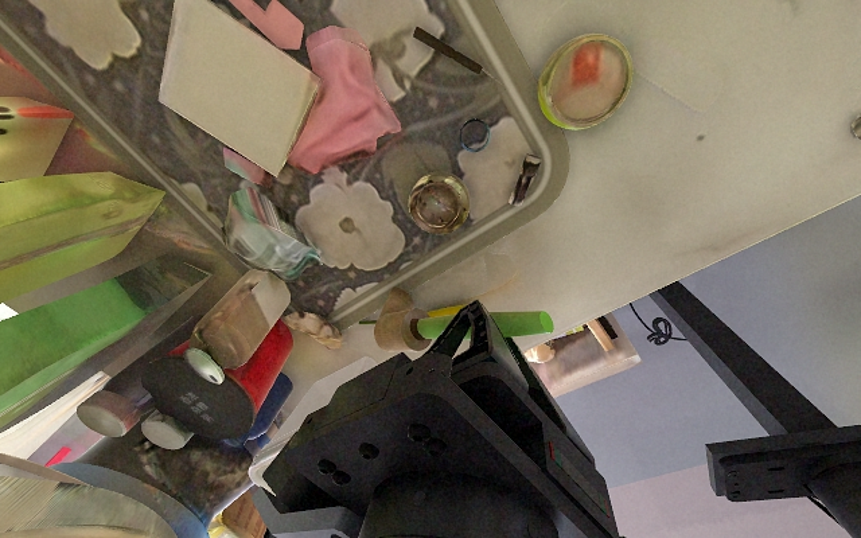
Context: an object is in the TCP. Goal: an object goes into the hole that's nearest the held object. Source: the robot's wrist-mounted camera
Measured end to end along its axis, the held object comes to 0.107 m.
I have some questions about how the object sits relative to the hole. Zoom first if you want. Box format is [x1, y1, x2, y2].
[370, 260, 510, 400]
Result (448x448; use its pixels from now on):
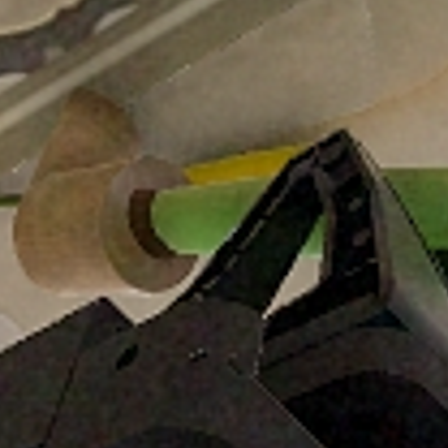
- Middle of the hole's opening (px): [154, 224]
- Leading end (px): [169, 222]
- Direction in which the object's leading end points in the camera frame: [-0.54, 0.18, 0.82]
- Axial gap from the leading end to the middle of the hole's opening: 5 mm
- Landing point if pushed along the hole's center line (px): [155, 224]
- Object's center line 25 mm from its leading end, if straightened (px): [244, 215]
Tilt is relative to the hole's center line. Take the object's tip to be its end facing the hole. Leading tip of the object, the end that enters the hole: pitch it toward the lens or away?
Toward the lens
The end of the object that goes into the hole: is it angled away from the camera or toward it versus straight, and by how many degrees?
Away from the camera, 7°
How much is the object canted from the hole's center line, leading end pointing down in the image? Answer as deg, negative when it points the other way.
-1
